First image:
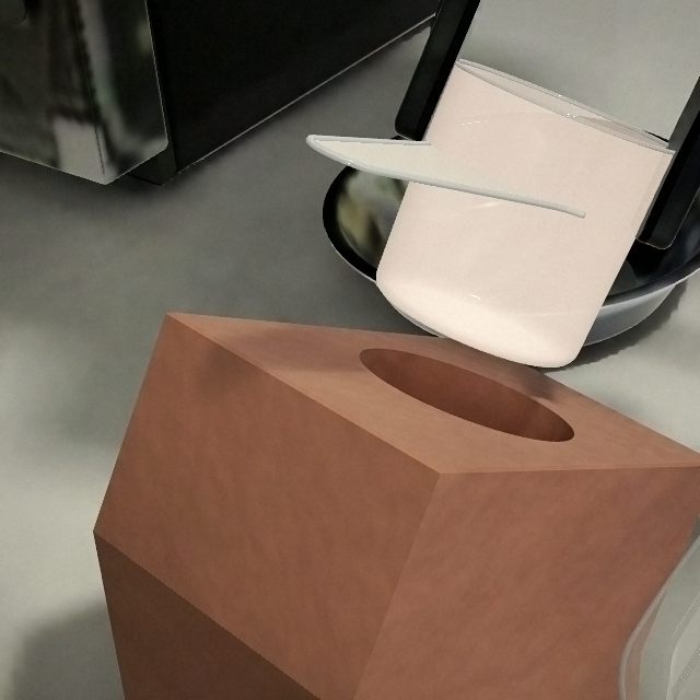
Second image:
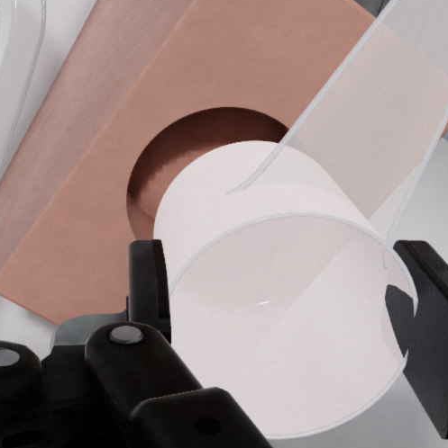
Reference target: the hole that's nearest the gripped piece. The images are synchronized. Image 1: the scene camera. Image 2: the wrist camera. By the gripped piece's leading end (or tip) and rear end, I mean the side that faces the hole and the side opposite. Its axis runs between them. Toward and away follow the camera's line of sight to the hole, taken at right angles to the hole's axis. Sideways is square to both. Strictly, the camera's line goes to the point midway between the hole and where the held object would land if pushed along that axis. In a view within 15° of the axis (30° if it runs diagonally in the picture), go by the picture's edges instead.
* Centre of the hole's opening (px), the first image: (466, 393)
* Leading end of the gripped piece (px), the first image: (471, 324)
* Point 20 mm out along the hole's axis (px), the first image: (501, 302)
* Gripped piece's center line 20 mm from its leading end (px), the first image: (509, 235)
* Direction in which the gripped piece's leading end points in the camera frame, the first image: [-0.37, 0.90, 0.25]
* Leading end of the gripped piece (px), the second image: (247, 227)
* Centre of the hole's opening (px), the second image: (221, 198)
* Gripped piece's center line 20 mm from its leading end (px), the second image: (262, 265)
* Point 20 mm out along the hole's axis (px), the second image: (235, 235)
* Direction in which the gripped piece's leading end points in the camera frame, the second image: [-0.04, -0.43, 0.90]
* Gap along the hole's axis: 13.4 mm
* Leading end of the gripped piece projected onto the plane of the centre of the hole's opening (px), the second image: (236, 203)
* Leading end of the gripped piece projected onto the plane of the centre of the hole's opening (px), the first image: (448, 384)

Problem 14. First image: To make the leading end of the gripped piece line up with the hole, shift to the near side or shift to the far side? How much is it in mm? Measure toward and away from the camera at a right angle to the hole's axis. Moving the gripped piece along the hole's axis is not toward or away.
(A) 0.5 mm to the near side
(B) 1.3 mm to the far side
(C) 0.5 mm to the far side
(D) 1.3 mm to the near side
D

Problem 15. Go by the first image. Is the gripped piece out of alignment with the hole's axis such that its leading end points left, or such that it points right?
Left

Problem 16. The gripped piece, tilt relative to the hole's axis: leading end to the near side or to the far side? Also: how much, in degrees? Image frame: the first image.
Far side, 2 degrees

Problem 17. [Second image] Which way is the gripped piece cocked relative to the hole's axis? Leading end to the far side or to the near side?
Far side

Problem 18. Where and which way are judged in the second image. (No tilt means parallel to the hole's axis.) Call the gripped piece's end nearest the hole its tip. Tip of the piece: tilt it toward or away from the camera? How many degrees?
Toward, 3°
